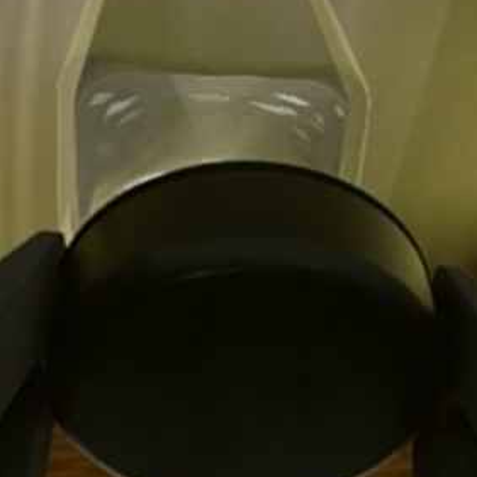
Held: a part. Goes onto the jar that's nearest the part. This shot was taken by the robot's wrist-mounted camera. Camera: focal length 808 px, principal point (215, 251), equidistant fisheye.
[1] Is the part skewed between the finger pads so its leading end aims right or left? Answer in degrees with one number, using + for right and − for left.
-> -3
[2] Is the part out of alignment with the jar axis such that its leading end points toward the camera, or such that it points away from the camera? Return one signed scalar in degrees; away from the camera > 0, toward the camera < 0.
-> -5
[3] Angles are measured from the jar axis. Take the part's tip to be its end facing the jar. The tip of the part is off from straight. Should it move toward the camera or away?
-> away
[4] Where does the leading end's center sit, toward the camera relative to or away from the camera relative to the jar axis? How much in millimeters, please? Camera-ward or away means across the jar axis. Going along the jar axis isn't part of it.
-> toward, 0.3 mm
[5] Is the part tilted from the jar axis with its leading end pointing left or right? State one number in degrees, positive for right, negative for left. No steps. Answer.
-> +1
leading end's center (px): (242, 314)
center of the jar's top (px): (208, 293)
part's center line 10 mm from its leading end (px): (244, 381)
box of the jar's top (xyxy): [51, 157, 363, 400]
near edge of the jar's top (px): (200, 156)
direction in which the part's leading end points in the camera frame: [0.00, -0.66, 0.75]
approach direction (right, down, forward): [-0.02, -0.59, 0.80]
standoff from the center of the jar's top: 4.4 mm
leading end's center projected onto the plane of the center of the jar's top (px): (241, 290)
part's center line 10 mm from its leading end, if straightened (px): (246, 375)
